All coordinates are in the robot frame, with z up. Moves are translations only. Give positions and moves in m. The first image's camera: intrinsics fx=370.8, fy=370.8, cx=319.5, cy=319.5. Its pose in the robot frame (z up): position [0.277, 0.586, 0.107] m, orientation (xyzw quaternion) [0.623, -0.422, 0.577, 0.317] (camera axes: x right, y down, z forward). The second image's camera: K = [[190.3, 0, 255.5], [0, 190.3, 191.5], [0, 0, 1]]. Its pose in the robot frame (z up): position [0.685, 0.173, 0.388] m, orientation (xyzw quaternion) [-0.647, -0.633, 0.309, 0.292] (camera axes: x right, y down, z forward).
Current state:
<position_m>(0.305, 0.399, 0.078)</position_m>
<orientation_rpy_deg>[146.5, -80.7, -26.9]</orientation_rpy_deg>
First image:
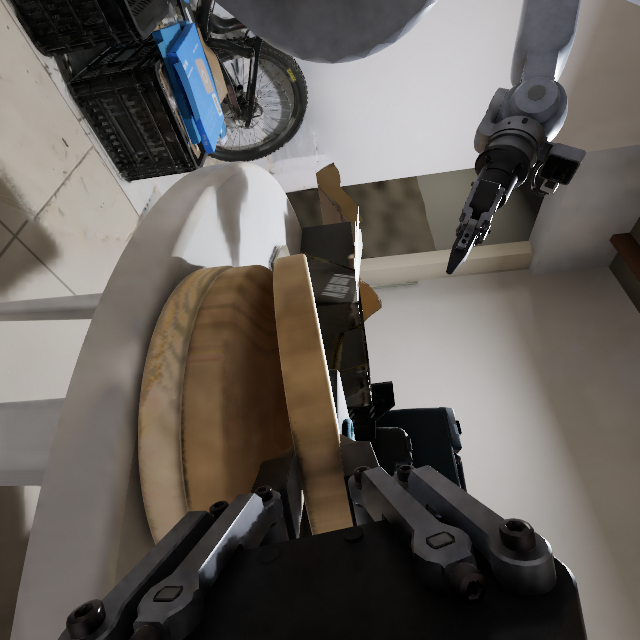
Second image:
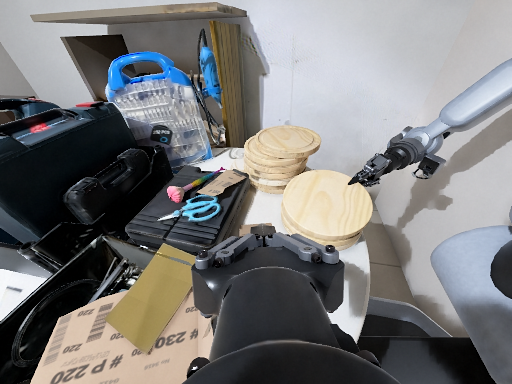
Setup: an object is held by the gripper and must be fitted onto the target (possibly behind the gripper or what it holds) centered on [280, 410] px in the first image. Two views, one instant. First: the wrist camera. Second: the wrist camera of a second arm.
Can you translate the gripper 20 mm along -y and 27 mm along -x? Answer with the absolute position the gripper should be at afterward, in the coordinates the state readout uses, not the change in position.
(0.278, 0.379, 0.078)
